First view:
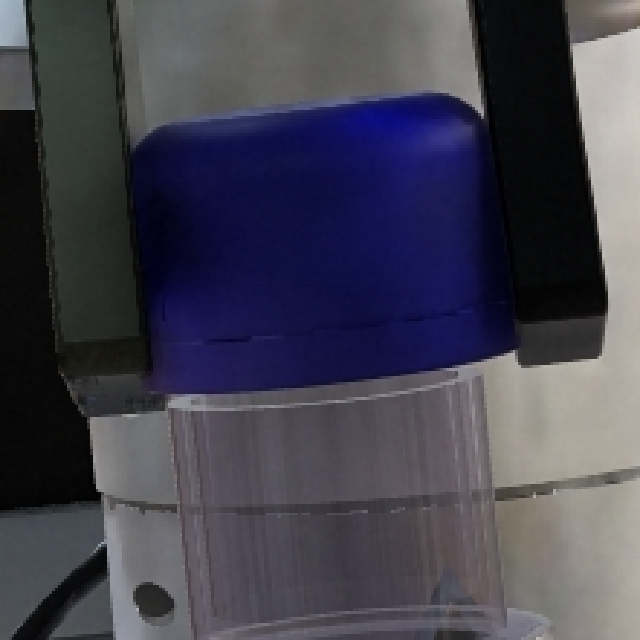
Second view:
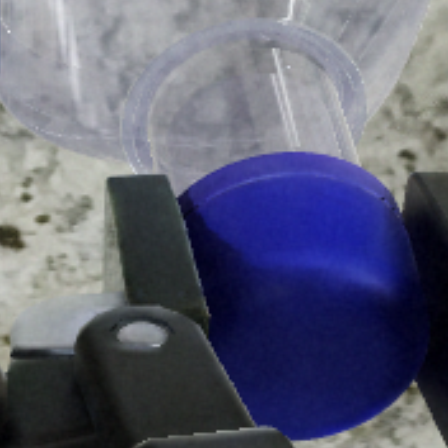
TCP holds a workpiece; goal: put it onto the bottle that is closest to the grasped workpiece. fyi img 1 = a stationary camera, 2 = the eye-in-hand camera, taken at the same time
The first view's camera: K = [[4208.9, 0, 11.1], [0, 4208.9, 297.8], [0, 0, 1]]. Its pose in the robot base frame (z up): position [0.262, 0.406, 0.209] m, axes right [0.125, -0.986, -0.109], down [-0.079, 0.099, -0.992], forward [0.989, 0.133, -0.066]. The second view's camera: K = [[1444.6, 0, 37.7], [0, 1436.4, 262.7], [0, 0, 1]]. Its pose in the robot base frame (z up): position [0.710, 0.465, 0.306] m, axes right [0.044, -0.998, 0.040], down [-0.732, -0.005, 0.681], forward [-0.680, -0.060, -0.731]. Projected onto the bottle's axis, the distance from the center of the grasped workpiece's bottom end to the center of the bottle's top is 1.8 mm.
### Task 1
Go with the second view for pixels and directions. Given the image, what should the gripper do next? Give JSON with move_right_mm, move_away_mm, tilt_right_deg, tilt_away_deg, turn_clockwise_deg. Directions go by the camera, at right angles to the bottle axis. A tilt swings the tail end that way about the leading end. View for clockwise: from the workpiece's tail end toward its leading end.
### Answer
{"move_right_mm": -0.3, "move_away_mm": -1.9, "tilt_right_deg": 1, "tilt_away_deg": 0, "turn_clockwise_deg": 0}
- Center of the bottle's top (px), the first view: [324, 388]
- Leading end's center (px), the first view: [331, 367]
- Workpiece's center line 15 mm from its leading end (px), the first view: [309, 178]
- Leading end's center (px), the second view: [275, 248]
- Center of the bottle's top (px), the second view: [268, 228]
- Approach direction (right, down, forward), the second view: [-0.04, -0.68, 0.73]
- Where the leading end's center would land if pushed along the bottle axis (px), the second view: [273, 239]
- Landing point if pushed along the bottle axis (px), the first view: [333, 389]
